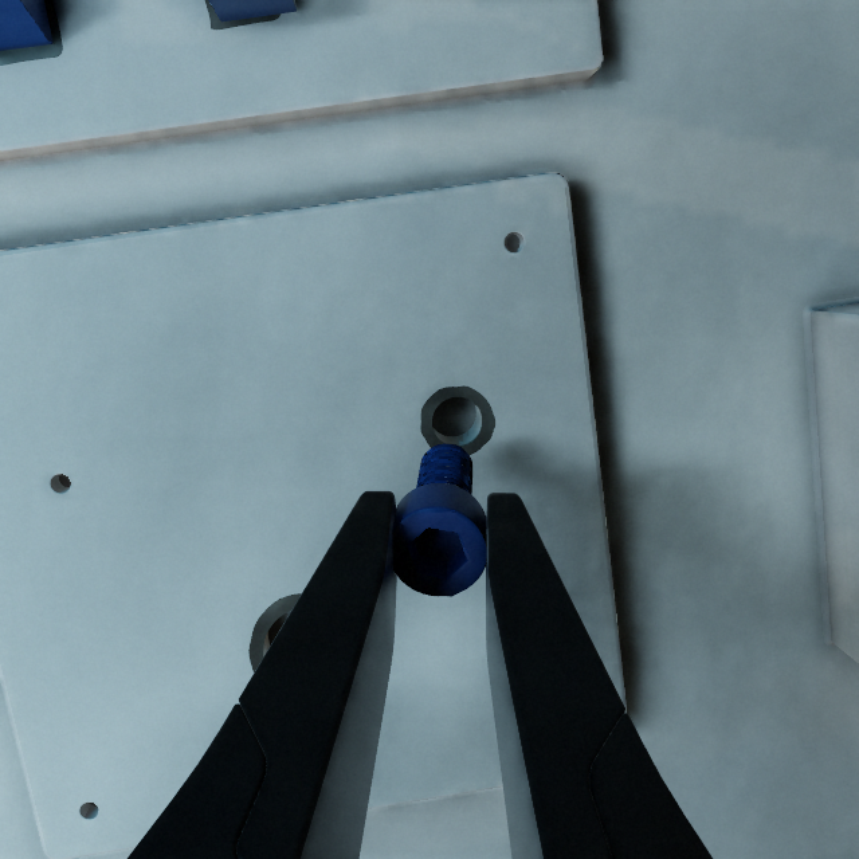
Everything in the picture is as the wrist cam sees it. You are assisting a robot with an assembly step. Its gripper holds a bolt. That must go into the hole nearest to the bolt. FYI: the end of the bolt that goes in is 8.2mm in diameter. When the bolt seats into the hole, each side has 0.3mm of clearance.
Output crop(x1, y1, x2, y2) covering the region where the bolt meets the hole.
crop(300, 330, 530, 560)
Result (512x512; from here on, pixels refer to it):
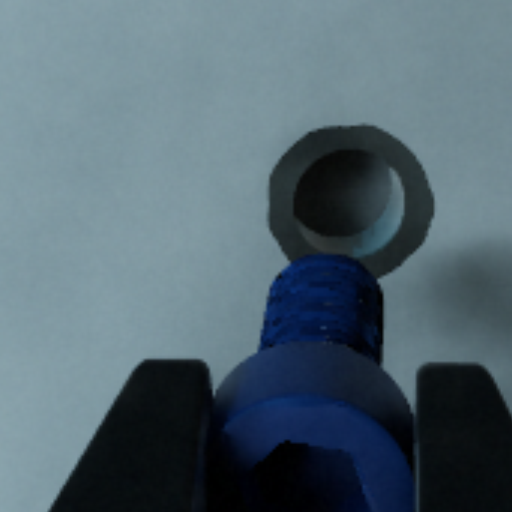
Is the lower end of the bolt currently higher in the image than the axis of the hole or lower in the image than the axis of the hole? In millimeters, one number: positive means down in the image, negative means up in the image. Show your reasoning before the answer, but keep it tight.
Leading end at [325, 304], hole at [349, 204]
Gap along the axis ≈ 17.1 mm
Pushed straight in, it lands at [308, 257]
Its miss has a component of 52.4 px down in the image
Scale that way ≈ 12.63 px/mm
Offset = 52.4 / 12.63 = 4.1 mm
Final answer: 4.1
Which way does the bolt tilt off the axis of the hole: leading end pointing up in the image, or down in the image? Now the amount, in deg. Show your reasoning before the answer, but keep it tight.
Leading end at [325, 304]
20 mm back along its center line: [312, 430]
If it were straight, that would be at [352, 376]
The difference has a component of 55.5 px down in the image
At about 16.14 px/mm, that's 55.5 / 16.14 = 3.4 mm
Its back end leans asin(3.4 / 20) = 10° that way, so its leading end points up in the image
Final answer: up, 10 deg
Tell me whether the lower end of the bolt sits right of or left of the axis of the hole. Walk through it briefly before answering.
Leading end at [325, 304], hole at [349, 204]
Gap along the axis ≈ 17.1 mm
Pushed straight in, it lands at [308, 257]
Its miss has a component of 41.4 px left
Scale that way ≈ 12.79 px/mm
Offset = 41.4 / 12.79 = 3.2 mm
Final answer: left
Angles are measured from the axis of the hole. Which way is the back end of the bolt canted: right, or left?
It's canted left.
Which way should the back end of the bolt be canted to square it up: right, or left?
It should be canted right.
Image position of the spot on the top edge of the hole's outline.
[349, 148]
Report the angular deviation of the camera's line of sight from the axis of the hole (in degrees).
11 deg
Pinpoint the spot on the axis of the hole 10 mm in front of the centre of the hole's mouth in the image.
[362, 227]
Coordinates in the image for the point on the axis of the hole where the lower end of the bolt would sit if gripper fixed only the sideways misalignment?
[372, 245]
